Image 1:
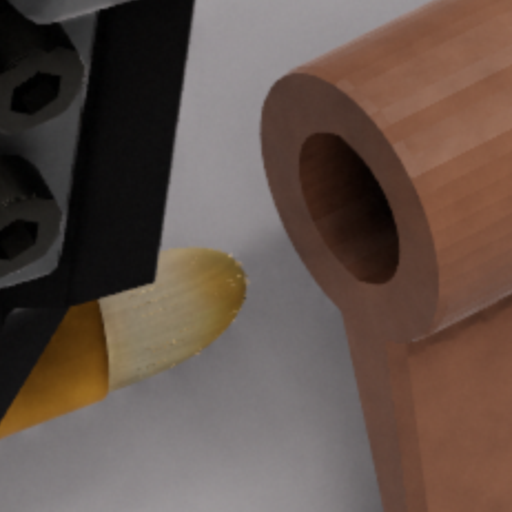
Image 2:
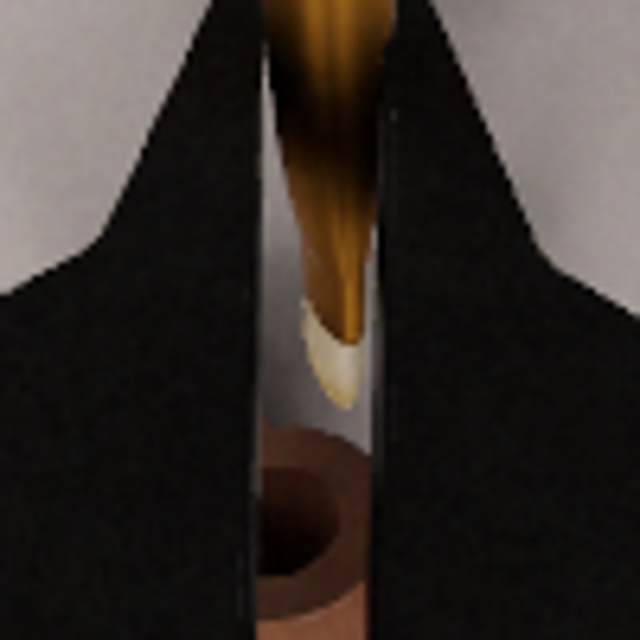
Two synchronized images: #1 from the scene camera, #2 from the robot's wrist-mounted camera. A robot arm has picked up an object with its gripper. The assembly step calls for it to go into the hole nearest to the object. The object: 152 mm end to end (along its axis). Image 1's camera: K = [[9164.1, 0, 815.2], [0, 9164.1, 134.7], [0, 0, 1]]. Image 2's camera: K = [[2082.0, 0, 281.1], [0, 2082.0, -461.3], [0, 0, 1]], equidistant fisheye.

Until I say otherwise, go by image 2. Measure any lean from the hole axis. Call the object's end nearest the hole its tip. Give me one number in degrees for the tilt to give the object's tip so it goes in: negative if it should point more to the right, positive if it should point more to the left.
-7.6°

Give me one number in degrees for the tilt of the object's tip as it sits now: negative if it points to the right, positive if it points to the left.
+7.6°

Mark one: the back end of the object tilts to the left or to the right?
right

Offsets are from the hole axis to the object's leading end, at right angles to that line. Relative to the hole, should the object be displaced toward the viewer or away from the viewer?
Toward the viewer

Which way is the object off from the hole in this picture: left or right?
right
